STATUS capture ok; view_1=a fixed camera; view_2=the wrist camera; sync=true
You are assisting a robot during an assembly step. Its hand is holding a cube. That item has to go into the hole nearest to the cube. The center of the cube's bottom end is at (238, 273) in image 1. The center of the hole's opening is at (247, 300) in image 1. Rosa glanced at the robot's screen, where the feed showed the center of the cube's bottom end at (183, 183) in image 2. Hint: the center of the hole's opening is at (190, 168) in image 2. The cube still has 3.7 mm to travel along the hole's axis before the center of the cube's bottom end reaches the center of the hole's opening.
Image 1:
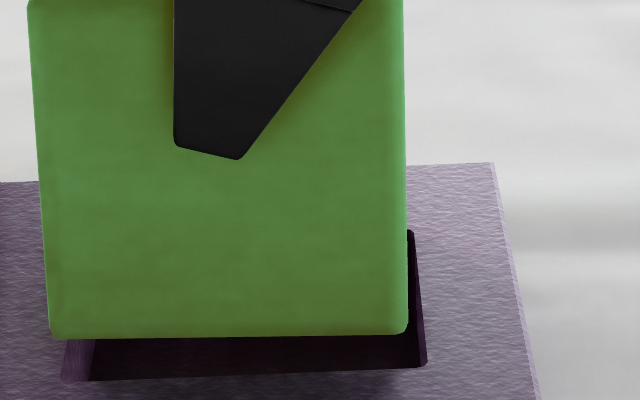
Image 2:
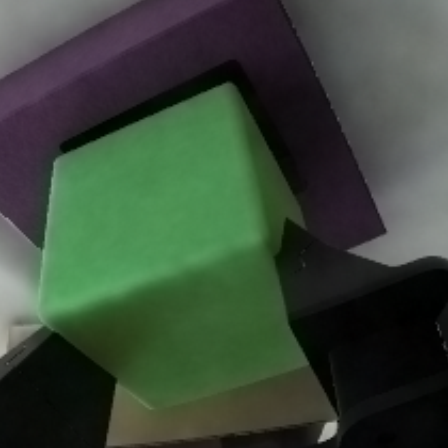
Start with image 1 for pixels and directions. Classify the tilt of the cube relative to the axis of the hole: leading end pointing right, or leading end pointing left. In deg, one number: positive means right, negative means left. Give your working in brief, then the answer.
Leading end at (238, 273)
10 mm back along its center line: (236, 220)
If it were straight, that would be at (235, 221)
The difference has a component of 0.9 px right
At about 5.69 px/mm, that's 0.9 / 5.69 = 0.2 mm
Its rear end leans asin(0.2 / 10) = 1° that way, so its leading end points left
Answer: -1

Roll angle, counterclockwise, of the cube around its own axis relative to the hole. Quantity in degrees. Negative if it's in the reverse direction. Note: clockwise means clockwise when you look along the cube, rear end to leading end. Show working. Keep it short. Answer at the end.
Across its leading end, its midline runs from (71, 275) to (406, 270)
Matched to the hole, that would run from (71, 277) to (406, 268)
So it's rolled about 2° clockwise
Answer: -2

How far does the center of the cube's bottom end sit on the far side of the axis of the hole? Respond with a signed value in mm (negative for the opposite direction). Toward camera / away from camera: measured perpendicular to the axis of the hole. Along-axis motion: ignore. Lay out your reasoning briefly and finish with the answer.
Image 1: leading end at (238, 273), hole at (247, 300)
Image 2: leading end at (183, 183), hole at (190, 168)
Let g be the gap along the axis, d the offset away from image 1's camera, and s the offset to the right in image 1
s ≈ -1.3 mm
In image 1 it looks 4.9 mm out along the axis: 0.92 g + 0.4 d = 4.9
In image 2 it looks -2.9 mm across the axis (right is positive): -0.91 d - 0.41 s = -2.9
Solving: g = 3.7 mm, d = 3.8 mm
Answer: 3.8

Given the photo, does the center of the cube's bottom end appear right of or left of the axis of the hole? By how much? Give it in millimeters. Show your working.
Leading end at (238, 273), hole at (247, 300)
Gap along the axis ≈ 3.7 mm
Pushed straight in, it lands at (239, 292)
Its miss has a component of 7.3 px left
Scale that way ≈ 5.65 px/mm
Offset = 7.3 / 5.65 = 1.3 mm
Answer: 1.3 mm left

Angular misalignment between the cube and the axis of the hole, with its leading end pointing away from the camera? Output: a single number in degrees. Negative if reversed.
-1
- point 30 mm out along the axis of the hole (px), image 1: (238, 140)
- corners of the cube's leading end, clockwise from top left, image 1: (90, 216), (405, 211), (407, 338), (50, 343)
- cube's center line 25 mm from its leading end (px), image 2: (189, 242)
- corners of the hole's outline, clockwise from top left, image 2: (56, 145), (236, 56), (310, 188), (154, 254)
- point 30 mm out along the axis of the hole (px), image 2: (200, 238)
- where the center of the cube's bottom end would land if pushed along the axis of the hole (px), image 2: (182, 175)

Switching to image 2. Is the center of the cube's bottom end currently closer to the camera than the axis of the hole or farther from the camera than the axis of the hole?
farther

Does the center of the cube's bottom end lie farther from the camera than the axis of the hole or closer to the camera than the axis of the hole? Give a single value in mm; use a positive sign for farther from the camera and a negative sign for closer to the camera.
2.7
